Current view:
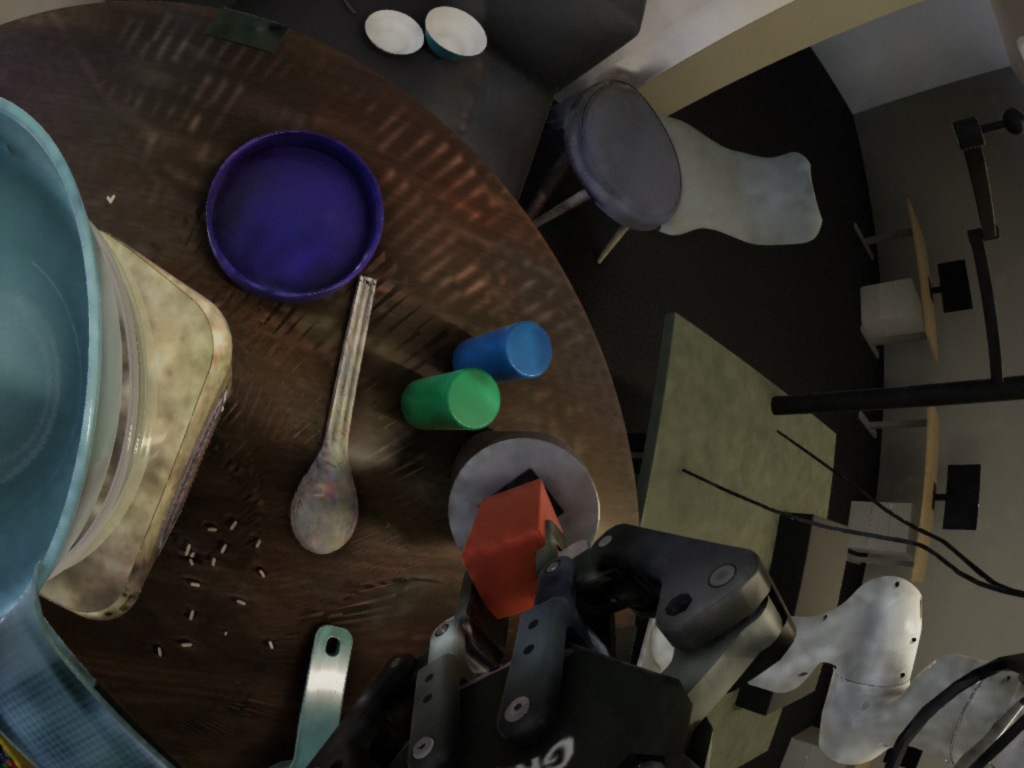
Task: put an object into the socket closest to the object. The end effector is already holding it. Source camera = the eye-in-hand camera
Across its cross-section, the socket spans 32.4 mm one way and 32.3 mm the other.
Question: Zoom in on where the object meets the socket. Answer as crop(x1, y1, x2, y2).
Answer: crop(430, 440, 600, 610)
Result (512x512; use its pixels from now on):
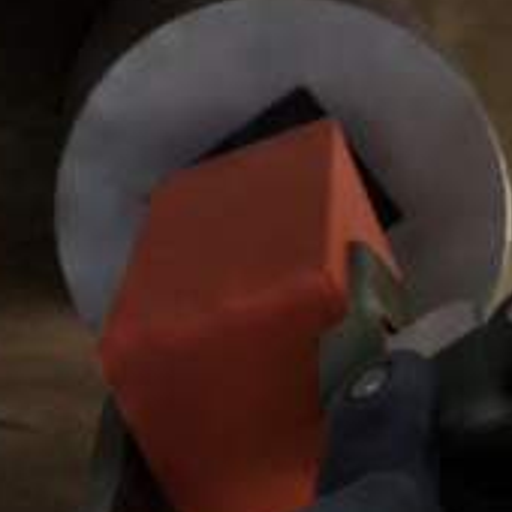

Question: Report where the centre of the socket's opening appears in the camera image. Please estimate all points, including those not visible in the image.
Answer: (281, 223)

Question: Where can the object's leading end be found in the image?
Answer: (279, 229)

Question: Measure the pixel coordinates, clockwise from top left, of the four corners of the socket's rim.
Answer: (137, 199), (302, 81), (425, 244), (260, 357)

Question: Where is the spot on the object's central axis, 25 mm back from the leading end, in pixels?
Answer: (269, 296)

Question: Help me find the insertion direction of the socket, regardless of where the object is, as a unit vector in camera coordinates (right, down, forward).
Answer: [0.08, 0.02, 1.00]

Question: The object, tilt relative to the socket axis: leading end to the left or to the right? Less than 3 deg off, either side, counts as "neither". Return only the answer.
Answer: neither

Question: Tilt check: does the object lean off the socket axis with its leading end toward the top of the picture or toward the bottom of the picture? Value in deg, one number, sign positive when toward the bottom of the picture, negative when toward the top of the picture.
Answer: -7.5

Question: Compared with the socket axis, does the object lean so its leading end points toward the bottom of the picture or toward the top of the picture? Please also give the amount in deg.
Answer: 7.5 deg up

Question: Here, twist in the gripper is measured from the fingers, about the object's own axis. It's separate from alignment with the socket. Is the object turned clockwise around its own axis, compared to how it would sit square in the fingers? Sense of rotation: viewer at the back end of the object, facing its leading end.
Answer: Yes

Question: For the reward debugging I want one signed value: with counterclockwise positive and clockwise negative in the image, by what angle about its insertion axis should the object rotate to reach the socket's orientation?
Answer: 15.1°

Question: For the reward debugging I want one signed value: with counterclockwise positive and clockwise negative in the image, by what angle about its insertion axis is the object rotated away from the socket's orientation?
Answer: -15.1°

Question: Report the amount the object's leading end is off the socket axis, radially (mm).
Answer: 0.1
